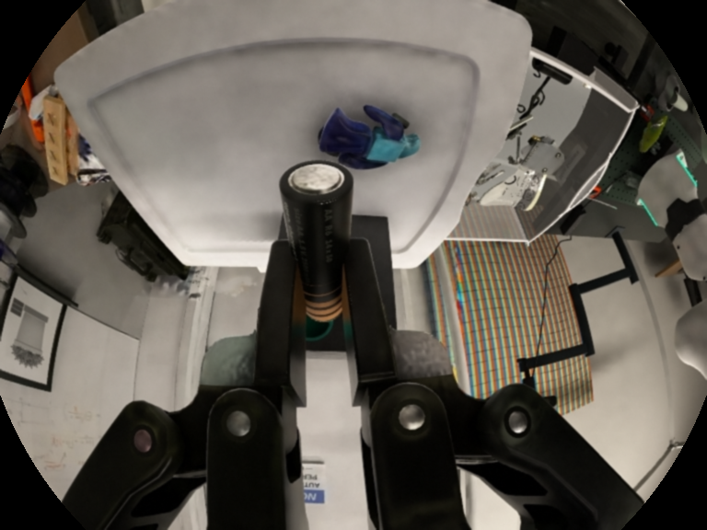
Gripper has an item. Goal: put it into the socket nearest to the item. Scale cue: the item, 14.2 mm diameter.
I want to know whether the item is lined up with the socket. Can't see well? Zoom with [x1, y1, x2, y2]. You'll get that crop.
[150, 160, 400, 410]
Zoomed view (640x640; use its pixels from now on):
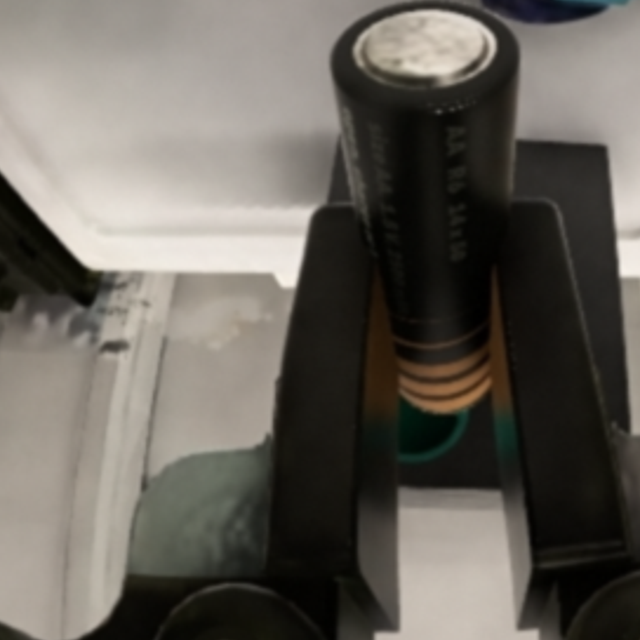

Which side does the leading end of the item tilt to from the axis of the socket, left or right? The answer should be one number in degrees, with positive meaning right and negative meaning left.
1

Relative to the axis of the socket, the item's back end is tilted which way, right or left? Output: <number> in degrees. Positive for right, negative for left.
-1

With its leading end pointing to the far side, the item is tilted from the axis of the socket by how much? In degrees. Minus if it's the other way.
-8

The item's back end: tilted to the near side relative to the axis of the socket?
No

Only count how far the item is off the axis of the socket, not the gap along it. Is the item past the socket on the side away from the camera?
No
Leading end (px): (445, 371)
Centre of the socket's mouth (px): (410, 405)
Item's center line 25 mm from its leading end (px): (436, 256)
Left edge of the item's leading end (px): (394, 377)
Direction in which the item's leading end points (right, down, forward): [-0.06, 0.59, 0.81]
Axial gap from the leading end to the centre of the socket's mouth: 29 mm
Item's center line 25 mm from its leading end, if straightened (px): (443, 287)
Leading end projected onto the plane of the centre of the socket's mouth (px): (446, 424)
